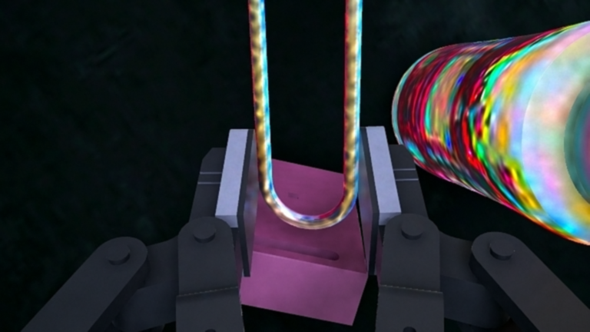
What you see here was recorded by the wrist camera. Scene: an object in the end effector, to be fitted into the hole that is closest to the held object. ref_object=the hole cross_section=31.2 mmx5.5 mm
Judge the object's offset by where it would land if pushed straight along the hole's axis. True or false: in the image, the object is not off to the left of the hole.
True
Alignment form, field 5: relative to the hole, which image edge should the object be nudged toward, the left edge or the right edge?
Left edge
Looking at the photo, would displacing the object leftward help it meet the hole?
Yes
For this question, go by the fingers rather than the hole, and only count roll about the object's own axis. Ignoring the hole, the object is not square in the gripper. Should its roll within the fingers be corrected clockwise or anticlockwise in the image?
Anticlockwise
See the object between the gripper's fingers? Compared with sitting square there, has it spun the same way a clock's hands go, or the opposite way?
It has spun the same way as a clock's hands, by 13.7°.
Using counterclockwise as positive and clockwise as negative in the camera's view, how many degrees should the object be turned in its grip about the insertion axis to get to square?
+13.7°
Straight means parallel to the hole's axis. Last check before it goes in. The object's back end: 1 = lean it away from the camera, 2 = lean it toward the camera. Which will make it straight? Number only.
1
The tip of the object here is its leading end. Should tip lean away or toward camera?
toward
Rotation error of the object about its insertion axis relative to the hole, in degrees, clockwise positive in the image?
+13.4
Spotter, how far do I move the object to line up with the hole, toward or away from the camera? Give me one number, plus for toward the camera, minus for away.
-3 mm
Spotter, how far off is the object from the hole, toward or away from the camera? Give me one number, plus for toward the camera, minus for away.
+3 mm
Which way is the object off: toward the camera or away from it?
Toward the camera, 3 mm.
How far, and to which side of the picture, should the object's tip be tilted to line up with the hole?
15.5° to the left
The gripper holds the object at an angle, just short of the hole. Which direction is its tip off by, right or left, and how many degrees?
Right, 15.5 degrees
